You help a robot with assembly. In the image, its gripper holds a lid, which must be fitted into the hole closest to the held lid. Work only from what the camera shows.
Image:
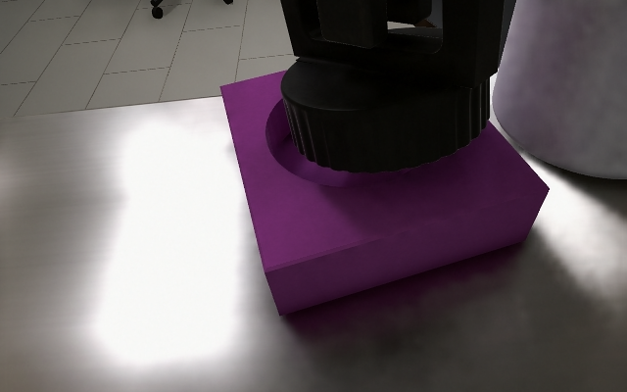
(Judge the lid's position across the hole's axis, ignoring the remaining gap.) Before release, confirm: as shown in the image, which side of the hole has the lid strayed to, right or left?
Right

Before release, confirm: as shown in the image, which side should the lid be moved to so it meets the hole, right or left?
Left

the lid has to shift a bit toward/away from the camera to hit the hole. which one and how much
away, 13 mm

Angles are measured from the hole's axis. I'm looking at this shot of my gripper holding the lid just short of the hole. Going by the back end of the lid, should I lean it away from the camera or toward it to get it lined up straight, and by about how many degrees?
Toward the camera, 12°

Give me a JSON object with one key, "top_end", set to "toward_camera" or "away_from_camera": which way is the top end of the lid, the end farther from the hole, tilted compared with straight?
{"top_end": "away_from_camera"}

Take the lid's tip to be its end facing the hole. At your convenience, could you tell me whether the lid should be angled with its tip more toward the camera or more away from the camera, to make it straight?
Away

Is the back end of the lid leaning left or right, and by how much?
Left, 7°

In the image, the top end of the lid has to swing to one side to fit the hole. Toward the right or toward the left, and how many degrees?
Toward the right, 7°

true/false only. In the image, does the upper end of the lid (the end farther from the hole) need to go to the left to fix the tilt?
false
